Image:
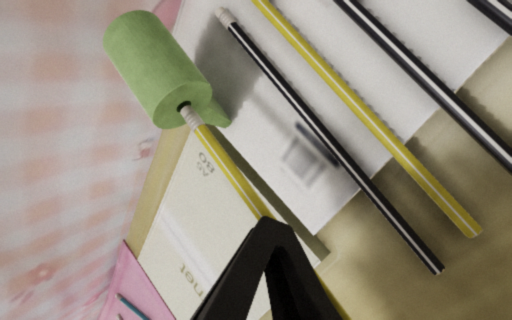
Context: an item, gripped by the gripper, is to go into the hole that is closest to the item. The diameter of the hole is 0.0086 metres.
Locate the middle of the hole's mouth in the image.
(183, 106)
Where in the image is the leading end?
(185, 109)
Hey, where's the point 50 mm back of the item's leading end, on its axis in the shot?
(238, 181)
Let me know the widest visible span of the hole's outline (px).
17 px
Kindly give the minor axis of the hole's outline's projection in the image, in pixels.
9 px
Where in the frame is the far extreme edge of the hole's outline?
(186, 110)
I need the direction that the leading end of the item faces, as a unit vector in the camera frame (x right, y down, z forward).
[-0.58, -0.73, 0.36]
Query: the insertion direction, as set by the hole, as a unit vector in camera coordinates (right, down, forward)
[-0.58, -0.77, 0.26]
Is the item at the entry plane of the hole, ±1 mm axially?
Yes
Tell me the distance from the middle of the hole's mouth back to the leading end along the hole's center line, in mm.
0.3 mm
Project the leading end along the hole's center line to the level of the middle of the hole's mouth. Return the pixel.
(185, 108)
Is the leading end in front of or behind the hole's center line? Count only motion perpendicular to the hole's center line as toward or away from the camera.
Behind
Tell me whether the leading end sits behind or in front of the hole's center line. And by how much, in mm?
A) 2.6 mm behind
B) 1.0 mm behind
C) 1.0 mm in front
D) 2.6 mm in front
A
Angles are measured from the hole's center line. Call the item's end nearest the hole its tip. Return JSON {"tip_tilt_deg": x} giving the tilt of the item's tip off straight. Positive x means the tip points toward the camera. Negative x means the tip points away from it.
{"tip_tilt_deg": -6}
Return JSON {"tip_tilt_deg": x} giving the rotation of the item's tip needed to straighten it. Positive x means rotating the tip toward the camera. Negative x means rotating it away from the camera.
{"tip_tilt_deg": 6}
